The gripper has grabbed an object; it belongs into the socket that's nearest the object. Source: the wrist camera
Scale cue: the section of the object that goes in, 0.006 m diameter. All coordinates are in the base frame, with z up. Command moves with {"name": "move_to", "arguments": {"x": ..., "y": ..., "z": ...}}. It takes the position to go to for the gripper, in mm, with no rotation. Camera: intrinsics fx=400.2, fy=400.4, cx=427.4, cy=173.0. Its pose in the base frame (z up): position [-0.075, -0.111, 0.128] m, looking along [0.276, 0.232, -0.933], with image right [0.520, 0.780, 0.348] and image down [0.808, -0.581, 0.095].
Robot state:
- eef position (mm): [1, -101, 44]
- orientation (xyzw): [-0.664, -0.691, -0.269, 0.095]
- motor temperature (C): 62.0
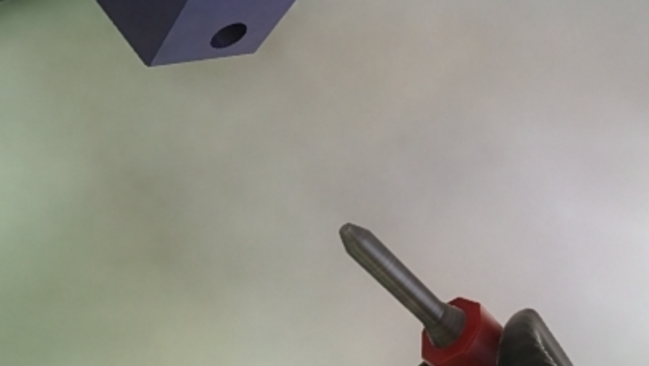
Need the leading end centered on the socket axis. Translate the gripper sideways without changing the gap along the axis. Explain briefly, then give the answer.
Now at [1, -101, 44]
Move by [0, 4, 1]
x: 1 + 0 = 1
y: -101 + 4 = -97
z: 44 + 1 = 45
Answer: {"name": "move_to", "arguments": {"x": 1, "y": -97, "z": 45}}
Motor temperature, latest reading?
62.0 C
